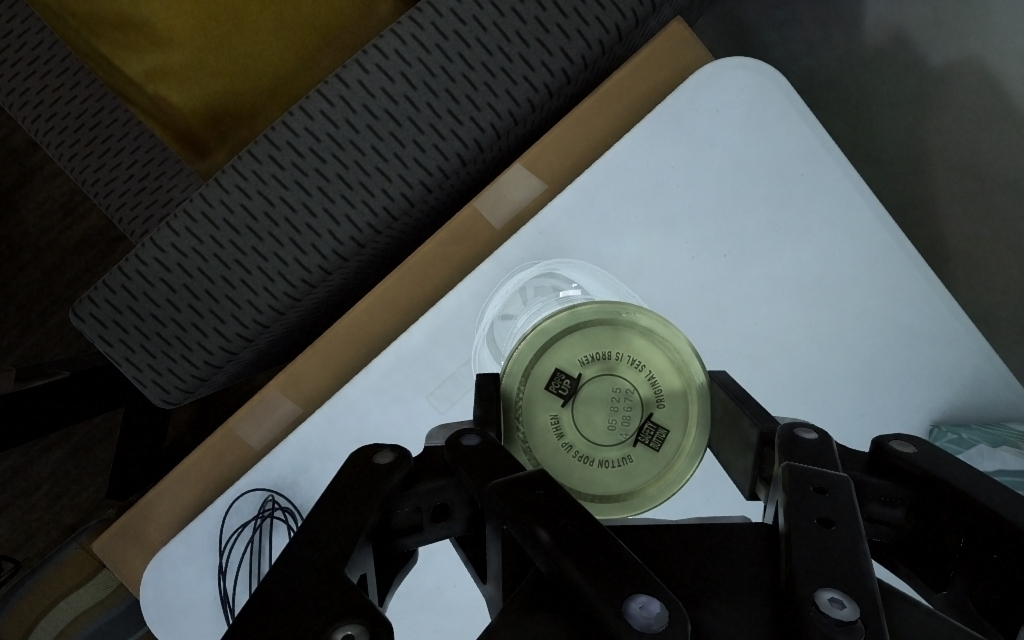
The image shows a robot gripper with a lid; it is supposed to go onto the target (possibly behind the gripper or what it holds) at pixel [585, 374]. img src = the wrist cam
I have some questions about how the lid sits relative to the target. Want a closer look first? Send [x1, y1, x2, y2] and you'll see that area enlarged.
[430, 220, 730, 520]
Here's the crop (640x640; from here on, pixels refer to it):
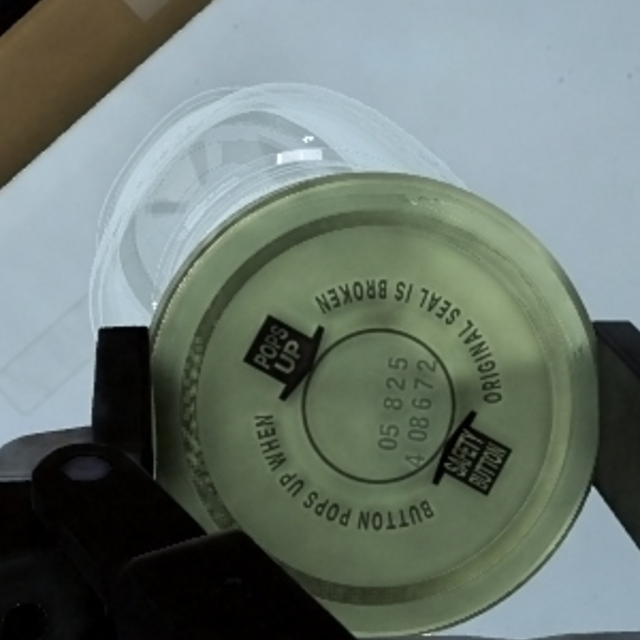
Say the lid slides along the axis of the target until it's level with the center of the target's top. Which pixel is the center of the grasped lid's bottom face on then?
(319,345)
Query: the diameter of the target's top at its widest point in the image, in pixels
328 px
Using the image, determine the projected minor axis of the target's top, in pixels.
317 px
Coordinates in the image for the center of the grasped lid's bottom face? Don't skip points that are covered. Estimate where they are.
(360,395)
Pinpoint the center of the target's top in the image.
(332,330)
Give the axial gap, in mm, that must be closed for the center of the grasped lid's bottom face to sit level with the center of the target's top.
35 mm
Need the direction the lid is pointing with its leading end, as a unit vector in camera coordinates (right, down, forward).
[-0.05, 0.00, 1.00]
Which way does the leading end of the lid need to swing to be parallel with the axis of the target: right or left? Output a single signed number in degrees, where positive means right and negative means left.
0
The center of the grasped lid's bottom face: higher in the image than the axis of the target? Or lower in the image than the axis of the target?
lower
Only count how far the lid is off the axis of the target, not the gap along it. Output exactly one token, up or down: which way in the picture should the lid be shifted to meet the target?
up
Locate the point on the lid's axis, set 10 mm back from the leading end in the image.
(376,406)
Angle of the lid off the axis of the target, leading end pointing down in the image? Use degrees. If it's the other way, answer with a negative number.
+5
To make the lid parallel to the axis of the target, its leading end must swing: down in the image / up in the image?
up
